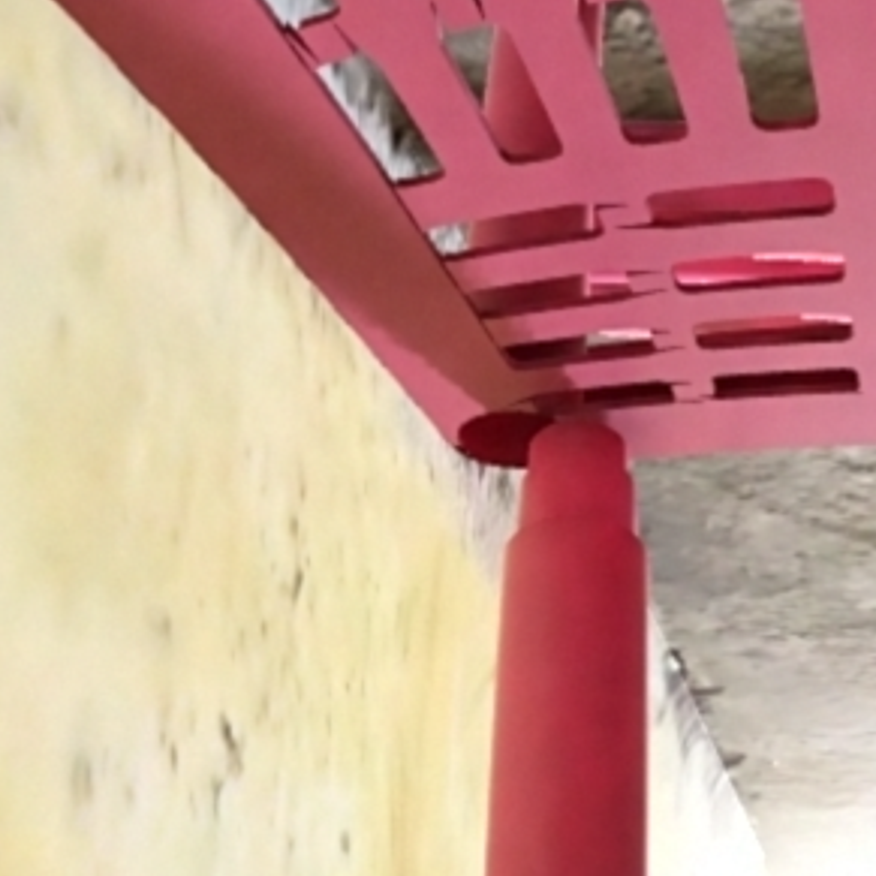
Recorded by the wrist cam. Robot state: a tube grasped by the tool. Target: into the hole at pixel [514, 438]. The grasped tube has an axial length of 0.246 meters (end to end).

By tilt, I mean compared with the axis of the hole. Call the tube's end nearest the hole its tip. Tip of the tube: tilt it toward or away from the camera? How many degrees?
Toward, 13°
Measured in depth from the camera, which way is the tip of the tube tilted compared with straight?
Away from the camera
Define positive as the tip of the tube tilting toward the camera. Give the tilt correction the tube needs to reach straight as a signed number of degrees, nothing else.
13
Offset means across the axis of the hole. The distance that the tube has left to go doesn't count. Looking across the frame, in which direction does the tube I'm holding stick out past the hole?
To the right.
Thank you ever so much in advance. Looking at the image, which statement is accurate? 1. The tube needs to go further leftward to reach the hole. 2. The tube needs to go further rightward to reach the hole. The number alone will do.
1
